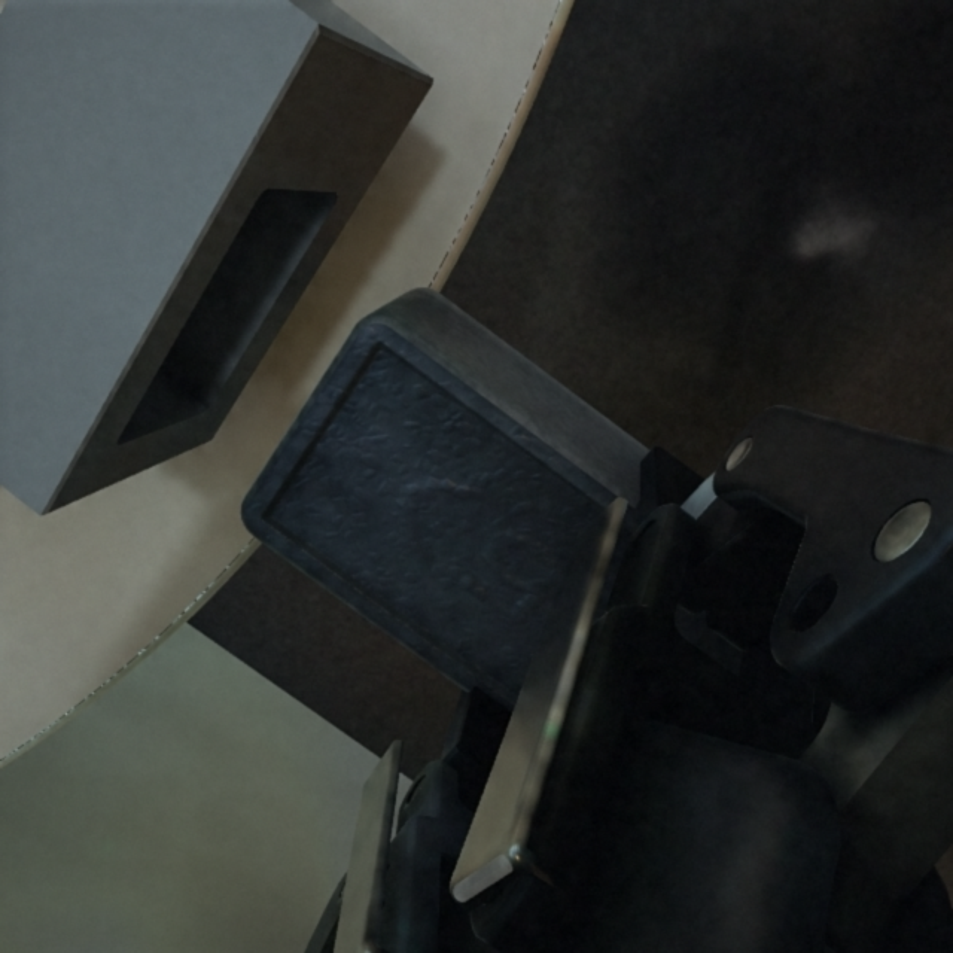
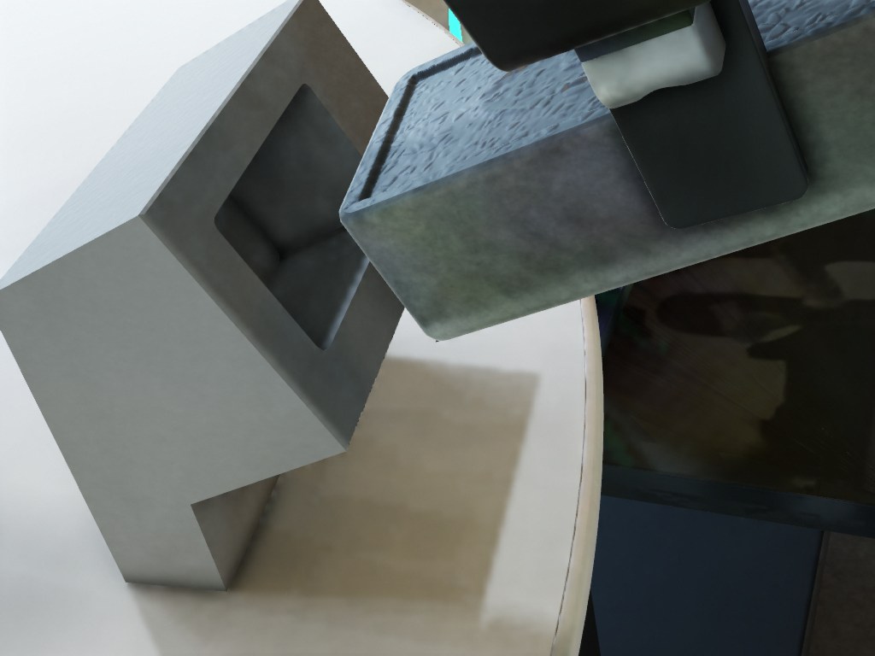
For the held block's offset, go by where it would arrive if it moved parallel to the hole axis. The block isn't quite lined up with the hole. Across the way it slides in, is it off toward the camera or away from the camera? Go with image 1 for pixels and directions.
away

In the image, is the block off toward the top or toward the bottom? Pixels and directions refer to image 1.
Bottom

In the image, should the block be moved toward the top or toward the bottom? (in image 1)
Top

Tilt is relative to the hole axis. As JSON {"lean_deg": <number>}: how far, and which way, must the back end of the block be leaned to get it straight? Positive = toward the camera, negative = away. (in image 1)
{"lean_deg": 4}

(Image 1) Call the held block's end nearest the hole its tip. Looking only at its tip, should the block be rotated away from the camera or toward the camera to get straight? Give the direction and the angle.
Away from the camera, 4°
